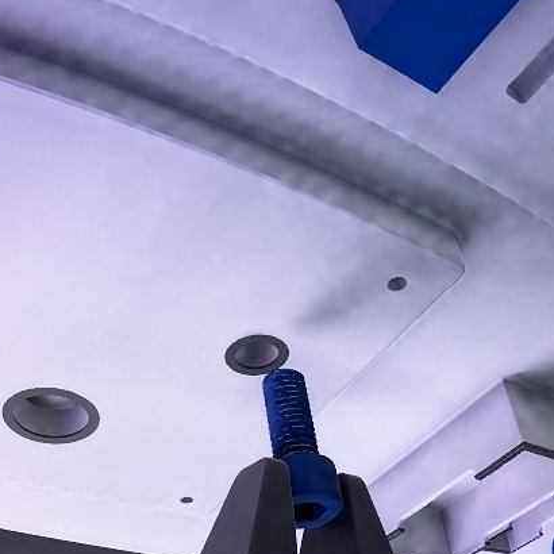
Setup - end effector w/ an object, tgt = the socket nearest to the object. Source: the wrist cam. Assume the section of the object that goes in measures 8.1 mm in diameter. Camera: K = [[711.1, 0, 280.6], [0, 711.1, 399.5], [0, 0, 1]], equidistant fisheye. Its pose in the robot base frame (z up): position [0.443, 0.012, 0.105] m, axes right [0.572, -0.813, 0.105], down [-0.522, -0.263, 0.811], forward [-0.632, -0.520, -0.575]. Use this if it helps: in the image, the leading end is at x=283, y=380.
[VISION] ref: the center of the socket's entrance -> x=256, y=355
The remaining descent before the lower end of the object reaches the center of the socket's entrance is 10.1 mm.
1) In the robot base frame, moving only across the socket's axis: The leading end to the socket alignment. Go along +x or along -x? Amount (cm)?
-x, 0.61 cm
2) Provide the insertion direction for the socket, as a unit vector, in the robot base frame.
[0.00, 0.00, -1.00]
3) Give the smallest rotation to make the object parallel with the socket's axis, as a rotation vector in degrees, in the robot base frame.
[0, -2, 0]
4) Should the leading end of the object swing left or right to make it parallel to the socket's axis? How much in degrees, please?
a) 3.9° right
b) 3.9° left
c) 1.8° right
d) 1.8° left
c
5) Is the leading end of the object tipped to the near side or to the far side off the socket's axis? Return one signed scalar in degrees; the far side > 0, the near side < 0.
1.6
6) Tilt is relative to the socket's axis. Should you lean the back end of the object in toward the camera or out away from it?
away
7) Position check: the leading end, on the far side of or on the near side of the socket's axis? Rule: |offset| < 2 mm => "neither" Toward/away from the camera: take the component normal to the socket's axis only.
near side
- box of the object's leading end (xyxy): [261, 366, 304, 393]
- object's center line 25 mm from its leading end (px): x=303, y=495
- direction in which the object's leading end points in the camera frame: [-0.13, -0.79, 0.60]
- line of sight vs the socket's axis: 51.1°
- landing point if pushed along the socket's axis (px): x=277, y=339
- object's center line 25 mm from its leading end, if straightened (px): x=298, y=498
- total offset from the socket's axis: 0.62 cm
